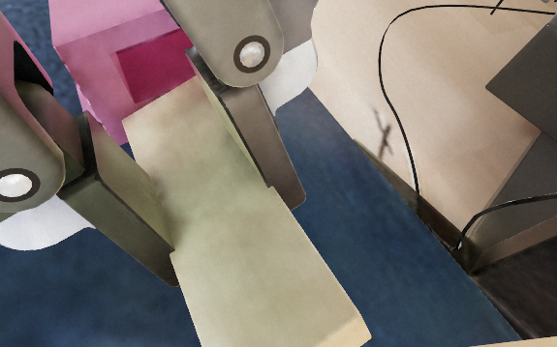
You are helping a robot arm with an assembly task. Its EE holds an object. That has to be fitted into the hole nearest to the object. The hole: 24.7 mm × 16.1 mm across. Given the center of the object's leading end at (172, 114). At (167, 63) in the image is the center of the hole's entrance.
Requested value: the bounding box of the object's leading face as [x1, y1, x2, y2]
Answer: [120, 74, 218, 152]
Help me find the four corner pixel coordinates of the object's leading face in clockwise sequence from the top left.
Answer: (120, 120), (196, 74), (218, 110), (150, 152)
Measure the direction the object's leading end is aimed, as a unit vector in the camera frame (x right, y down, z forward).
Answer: [-0.47, -0.57, 0.67]
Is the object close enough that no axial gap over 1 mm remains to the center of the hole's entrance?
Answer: Yes
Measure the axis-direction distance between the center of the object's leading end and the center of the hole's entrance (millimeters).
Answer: 1 mm
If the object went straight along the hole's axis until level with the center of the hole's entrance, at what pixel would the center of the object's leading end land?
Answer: (172, 113)
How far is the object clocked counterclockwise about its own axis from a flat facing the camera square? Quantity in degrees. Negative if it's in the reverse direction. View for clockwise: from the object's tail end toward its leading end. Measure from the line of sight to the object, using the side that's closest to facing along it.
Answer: 7
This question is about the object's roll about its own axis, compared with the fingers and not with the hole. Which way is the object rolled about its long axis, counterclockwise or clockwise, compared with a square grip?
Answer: Counterclockwise
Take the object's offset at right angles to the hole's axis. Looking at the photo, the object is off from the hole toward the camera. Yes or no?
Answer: No
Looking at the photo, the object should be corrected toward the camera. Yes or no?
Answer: Yes
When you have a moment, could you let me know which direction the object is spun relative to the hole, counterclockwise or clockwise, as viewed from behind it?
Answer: Counterclockwise
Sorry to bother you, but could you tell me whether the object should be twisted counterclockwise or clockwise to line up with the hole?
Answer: Clockwise
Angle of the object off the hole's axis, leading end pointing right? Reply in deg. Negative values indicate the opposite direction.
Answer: -1
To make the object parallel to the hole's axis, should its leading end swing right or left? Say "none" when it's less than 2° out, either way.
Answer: none
